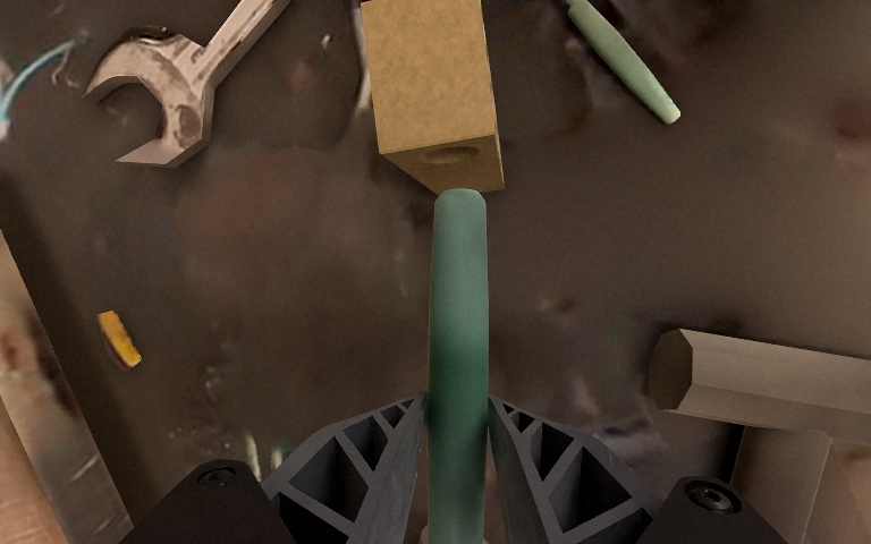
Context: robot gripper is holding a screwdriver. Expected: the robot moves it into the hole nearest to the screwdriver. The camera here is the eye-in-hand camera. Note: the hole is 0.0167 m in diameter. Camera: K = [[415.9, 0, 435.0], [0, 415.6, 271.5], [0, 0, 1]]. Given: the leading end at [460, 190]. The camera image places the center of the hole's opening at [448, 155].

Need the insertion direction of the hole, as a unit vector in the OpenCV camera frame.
[-0.12, -0.99, -0.03]

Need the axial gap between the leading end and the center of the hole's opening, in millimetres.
9

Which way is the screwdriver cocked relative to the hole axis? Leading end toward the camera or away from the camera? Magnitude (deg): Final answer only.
7.6° away

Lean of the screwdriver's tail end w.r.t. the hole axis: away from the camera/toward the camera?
Toward

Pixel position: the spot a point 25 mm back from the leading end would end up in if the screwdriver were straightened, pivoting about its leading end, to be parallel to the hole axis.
[471, 280]

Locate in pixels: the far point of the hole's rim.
[450, 162]

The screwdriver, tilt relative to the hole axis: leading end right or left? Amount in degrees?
7.7° right

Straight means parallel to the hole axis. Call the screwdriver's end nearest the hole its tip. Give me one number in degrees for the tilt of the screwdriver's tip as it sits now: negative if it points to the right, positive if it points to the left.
-7.7°

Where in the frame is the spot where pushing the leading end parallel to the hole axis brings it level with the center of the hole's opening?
[456, 156]

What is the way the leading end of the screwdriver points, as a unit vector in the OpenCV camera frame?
[0.02, -1.00, 0.09]

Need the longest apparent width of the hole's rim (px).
62

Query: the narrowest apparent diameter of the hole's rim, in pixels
15

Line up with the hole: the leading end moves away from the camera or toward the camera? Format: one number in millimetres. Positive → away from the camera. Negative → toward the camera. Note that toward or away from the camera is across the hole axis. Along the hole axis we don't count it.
-2

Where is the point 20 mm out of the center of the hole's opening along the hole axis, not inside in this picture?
[457, 228]
